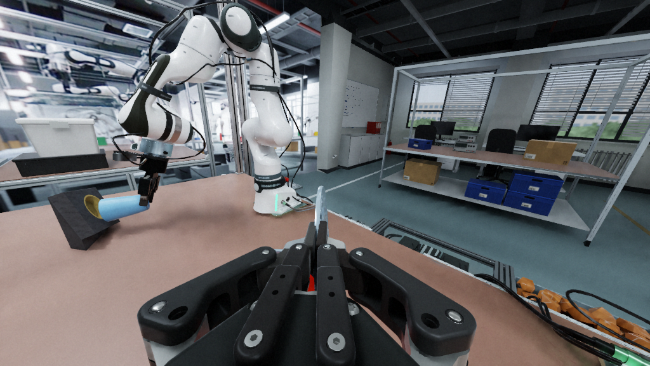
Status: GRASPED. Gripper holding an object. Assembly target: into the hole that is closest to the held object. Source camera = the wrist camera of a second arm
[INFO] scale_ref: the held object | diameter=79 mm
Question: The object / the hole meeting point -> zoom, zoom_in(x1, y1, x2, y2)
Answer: zoom_in(60, 150, 160, 250)
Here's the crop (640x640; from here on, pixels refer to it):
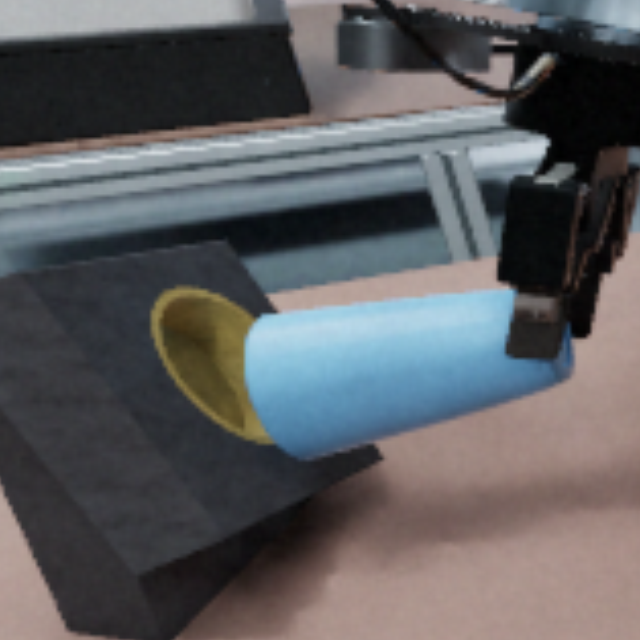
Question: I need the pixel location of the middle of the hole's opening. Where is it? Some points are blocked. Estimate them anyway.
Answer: (234, 366)
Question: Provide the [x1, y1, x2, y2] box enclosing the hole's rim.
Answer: [160, 295, 302, 437]
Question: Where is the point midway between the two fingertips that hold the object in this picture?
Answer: (548, 354)
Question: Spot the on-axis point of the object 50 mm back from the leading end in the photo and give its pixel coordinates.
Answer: (417, 362)
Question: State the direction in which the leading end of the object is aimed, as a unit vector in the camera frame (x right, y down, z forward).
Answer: [-0.85, 0.21, -0.48]
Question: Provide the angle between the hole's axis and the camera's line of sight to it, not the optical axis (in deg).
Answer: 65°
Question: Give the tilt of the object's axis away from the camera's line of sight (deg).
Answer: 70°
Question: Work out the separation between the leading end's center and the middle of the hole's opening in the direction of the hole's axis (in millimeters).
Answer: 12.6 mm
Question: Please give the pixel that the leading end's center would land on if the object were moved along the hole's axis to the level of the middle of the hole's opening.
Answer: (259, 399)
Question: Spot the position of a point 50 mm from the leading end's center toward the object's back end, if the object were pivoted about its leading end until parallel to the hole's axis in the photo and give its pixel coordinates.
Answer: (404, 343)
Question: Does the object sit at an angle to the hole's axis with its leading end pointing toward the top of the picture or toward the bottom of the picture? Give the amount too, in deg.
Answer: Up, 14°
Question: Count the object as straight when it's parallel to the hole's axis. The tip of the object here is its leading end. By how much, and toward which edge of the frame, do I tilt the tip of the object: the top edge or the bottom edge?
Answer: 14° toward the bottom edge
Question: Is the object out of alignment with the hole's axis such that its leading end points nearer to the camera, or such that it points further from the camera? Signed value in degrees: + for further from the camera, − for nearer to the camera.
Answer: -3
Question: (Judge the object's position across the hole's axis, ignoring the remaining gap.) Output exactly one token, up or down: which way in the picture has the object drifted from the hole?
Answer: down
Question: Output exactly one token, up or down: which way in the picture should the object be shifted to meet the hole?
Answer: up
